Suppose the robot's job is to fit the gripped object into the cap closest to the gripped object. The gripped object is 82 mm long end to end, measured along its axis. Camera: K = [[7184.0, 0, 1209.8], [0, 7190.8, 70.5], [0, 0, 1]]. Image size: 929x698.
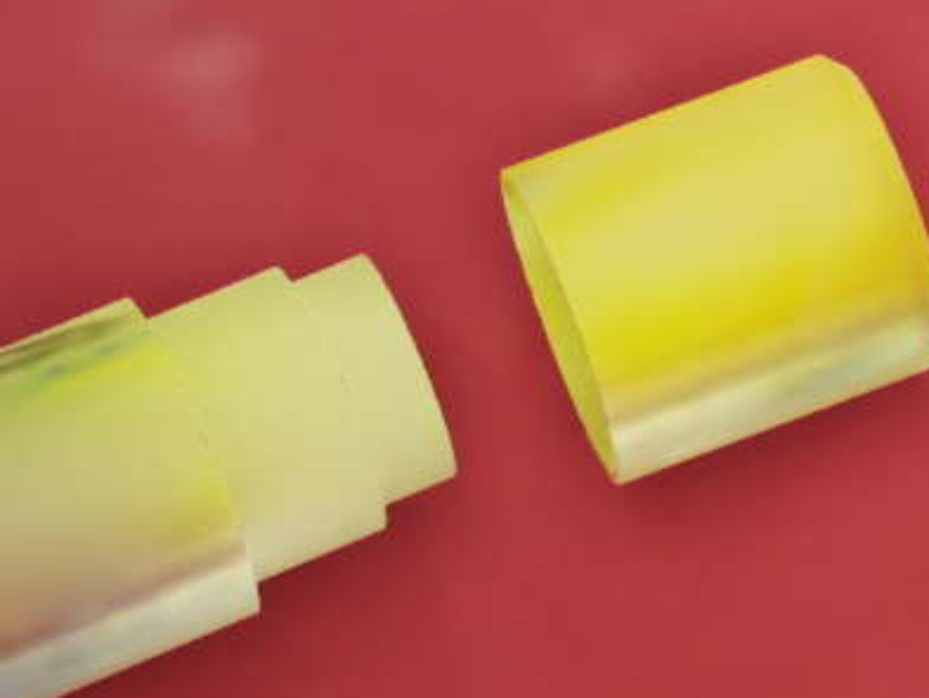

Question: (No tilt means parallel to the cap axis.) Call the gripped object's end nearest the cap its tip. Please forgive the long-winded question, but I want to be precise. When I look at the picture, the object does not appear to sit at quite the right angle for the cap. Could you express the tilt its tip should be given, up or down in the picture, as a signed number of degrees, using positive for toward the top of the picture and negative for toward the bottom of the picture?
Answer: -2°
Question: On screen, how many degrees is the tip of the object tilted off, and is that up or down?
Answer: 2°, up
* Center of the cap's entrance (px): [560, 327]
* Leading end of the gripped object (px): [407, 365]
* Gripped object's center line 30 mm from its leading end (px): [13, 529]
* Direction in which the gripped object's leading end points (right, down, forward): [0.90, -0.37, 0.23]
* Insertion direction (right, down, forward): [0.92, -0.34, 0.19]
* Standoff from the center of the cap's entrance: 11.3 mm
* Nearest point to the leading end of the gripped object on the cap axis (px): [411, 382]
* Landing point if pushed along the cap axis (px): [556, 310]
